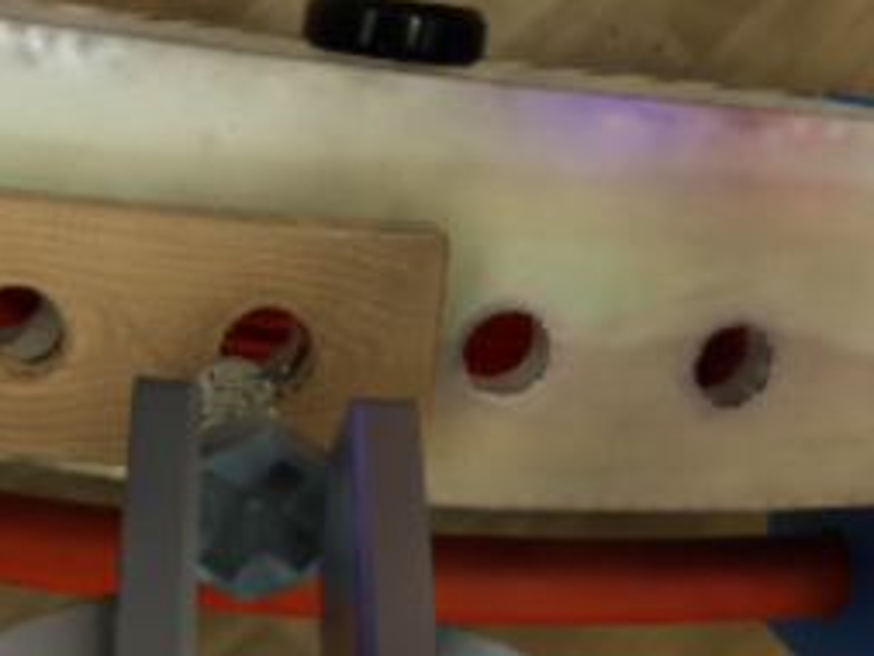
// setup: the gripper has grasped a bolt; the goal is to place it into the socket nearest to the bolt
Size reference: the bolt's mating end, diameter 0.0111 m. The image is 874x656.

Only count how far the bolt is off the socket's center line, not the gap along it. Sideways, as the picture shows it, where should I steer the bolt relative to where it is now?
Further right
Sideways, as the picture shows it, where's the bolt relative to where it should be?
Too far left
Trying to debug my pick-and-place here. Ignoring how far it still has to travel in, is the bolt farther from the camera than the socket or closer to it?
Farther
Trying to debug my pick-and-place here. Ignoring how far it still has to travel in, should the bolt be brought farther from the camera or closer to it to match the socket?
Closer
